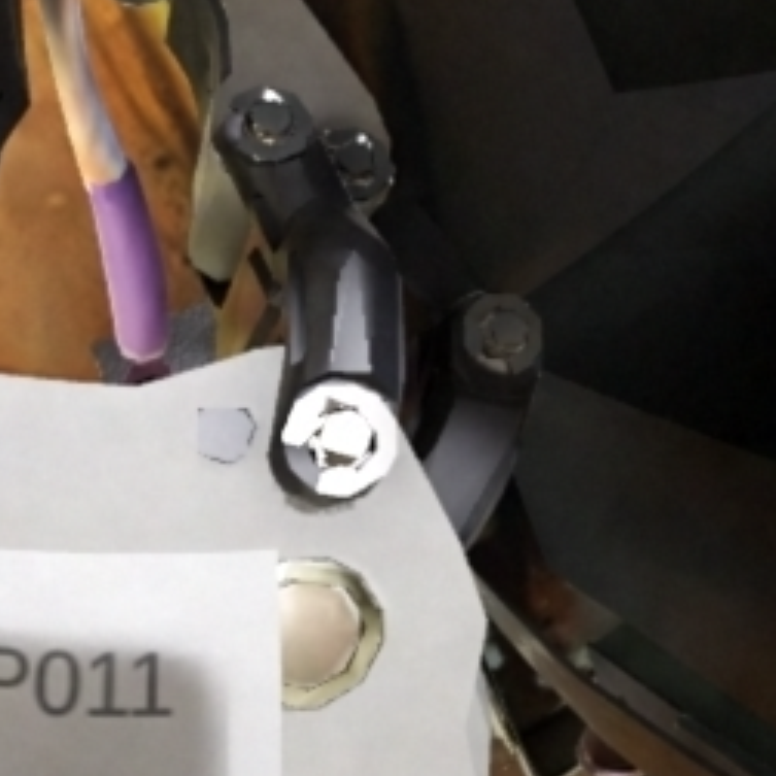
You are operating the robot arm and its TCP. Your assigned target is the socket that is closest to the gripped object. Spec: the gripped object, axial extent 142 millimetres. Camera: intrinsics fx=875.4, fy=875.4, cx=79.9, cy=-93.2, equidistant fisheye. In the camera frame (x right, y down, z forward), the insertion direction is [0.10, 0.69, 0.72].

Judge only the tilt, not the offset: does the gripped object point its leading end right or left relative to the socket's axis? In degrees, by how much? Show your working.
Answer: Leading end at [143, 340]
50 mm back along its center line: [129, 214]
If it were straight, that would be at [135, 272]
The difference has a component of 4.2 px left
At about 5.11 px/mm, that's 4.2 / 5.11 = 0.8 mm
Its tail end leans asin(0.8 / 50) = 1° that way, so its leading end points right
So: right, 1 degree

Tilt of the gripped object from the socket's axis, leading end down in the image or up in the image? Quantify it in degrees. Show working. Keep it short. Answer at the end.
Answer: Leading end at [143, 340]
50 mm back along its center line: [129, 214]
If it were straight, that would be at [135, 272]
The difference has a component of 61.1 px up in the image
At about 4.62 px/mm, that's 61.1 / 4.62 = 13.2 mm
Its tail end leans asin(13.2 / 50) = 15° that way, so its leading end points down in the image
So: down, 15 degrees

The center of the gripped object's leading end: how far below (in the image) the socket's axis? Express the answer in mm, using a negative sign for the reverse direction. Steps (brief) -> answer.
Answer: Leading end at [143, 340], socket at [150, 384]
Gap along the axis ≈ 12.1 mm
Pushed straight in, it lands at [145, 352]
Its miss has a component of 31.9 px up in the image
Scale that way ≈ 3.69 px/mm
Offset = 31.9 / 3.69 = 8.6 mm
So: -8.6

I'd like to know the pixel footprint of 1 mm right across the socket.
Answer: 4.0

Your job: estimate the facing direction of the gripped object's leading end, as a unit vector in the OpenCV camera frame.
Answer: [0.11, 0.86, 0.51]

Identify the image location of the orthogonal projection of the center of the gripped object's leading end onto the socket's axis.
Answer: [148, 373]
